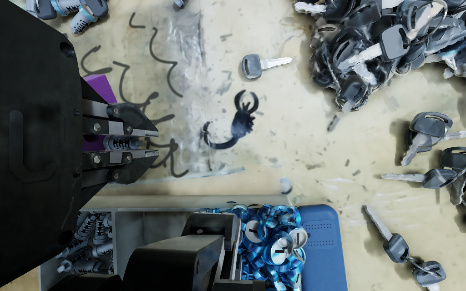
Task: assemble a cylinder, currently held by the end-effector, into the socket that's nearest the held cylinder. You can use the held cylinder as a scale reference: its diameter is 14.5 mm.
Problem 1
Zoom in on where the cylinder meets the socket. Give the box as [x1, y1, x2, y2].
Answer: [60, 80, 160, 180]
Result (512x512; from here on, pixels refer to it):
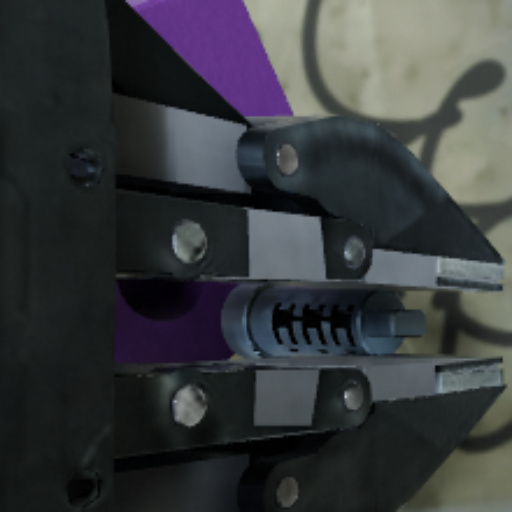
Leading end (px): (254, 320)
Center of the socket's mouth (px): (162, 272)
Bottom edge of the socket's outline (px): (162, 321)
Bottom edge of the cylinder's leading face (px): (254, 360)
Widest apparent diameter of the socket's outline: 99 px
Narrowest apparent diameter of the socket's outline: 89 px
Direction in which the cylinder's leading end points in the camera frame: [-0.99, -0.02, 0.16]
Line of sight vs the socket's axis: 45°
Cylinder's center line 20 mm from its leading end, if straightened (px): (357, 323)
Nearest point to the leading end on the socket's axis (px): (236, 273)
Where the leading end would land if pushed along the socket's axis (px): (183, 318)
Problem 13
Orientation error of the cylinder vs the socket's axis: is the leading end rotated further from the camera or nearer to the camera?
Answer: Further
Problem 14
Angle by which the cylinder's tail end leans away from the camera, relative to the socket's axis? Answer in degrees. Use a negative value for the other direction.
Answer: -2
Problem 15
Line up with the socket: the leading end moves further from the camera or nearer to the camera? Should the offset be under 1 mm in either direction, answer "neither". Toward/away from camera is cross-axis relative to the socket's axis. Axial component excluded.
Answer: Nearer
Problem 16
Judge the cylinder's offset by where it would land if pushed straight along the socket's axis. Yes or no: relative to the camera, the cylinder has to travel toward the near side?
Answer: Yes
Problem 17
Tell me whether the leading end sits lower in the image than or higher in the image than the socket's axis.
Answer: Lower
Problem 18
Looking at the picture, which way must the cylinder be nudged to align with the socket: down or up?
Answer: Up
